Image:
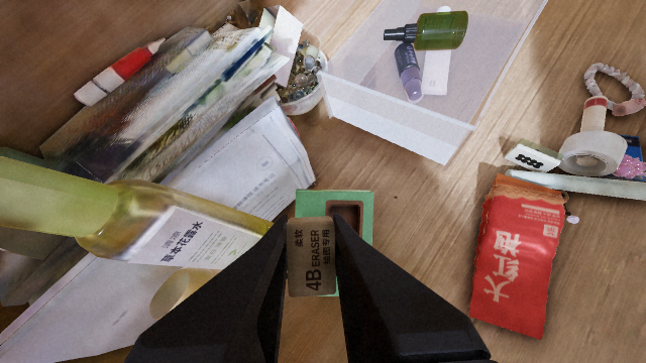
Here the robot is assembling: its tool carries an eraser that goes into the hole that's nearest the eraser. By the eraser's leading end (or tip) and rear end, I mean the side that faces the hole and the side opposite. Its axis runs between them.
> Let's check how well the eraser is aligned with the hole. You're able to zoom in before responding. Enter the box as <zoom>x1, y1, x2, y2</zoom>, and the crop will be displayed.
<zoom>220, 150, 380, 310</zoom>
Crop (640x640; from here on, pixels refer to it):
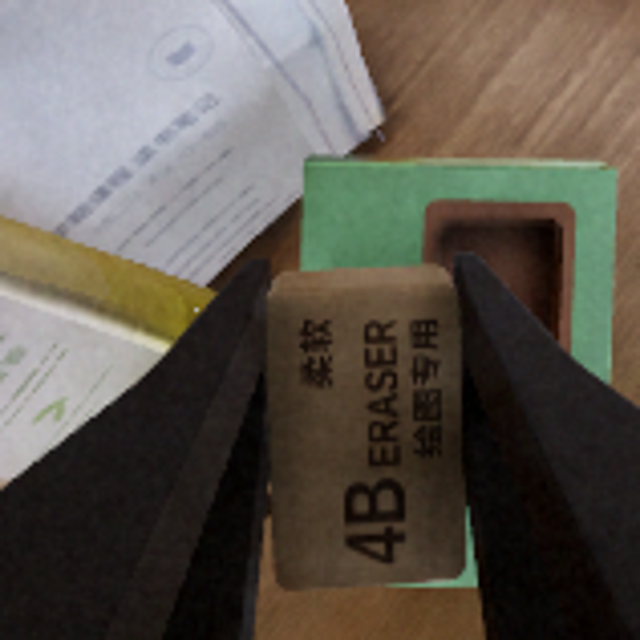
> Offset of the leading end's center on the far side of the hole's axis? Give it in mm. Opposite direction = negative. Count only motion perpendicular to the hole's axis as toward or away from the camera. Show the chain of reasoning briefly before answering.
Leading end at (366,401), hole at (497,317)
Gap along the axis ≈ 50.5 mm
Pushed straight in, it lands at (368,307)
Its miss has a component of 42.2 px closer to the camera
Scale that way ≈ 4.92 px/mm
Offset = 42.2 / 4.92 = 8.6 mm
=> -8.6
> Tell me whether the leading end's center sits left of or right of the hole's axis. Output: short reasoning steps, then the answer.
Leading end at (366,401), hole at (497,317)
Gap along the axis ≈ 50.5 mm
Pushed straight in, it lands at (368,307)
Its miss has a component of 122.5 px left
Scale that way ≈ 5.0 px/mm
Offset = 122.5 / 5.0 = 24.5 mm
=> left
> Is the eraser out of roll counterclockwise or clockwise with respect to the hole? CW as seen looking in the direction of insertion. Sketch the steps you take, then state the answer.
Across its leading end, its midline runs from (277,406) to (453,396)
Matched to the hole, that would run from (277,401) to (453,401)
So it's rolled about 3° counterclockwise
=> counterclockwise
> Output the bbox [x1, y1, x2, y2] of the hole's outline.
[430, 218, 563, 415]
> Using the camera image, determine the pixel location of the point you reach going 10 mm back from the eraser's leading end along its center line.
(366,429)
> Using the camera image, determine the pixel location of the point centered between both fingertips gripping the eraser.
(363,290)
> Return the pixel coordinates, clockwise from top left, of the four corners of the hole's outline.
(435,218), (563,220), (557,415), (430,414)
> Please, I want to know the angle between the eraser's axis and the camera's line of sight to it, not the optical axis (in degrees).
21 deg
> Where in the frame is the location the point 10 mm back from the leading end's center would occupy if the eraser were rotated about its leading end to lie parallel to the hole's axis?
(365,430)
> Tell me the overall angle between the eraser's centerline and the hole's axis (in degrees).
1 deg
